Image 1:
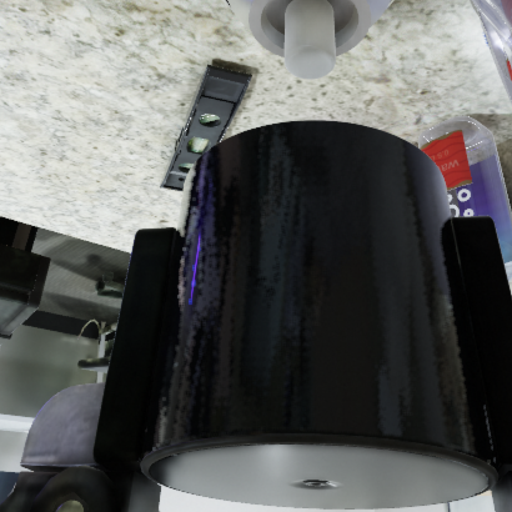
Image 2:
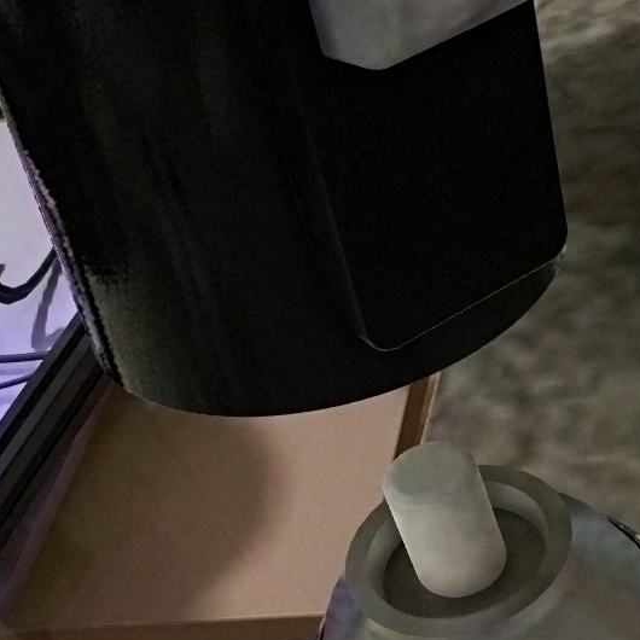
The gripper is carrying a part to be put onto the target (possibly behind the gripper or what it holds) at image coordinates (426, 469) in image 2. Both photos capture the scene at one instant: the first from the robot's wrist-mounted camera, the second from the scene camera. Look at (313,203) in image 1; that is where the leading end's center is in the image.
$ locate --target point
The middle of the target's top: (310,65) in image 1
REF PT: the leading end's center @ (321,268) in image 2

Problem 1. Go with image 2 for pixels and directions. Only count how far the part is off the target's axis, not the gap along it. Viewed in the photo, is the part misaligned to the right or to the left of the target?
Left
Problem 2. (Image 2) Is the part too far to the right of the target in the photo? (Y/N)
N
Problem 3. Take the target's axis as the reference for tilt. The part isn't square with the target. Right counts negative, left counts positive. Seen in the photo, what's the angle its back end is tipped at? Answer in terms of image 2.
-6°
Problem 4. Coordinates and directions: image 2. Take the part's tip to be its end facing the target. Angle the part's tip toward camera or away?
away
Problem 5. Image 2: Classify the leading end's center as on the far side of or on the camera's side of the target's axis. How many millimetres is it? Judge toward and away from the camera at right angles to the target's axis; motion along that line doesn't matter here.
1.2 mm to the camera's side
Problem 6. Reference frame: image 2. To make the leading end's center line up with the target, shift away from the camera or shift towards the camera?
away
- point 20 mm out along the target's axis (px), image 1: (311,139)
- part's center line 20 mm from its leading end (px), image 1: (314,300)
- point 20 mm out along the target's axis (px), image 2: (380,345)
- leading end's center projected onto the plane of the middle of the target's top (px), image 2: (406,484)
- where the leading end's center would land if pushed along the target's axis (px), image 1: (311,74)
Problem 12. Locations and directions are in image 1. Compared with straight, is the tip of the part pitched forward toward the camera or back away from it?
The tip is pitched back away from the camera.
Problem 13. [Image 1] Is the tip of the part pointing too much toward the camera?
No
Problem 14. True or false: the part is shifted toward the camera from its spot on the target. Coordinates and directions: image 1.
False
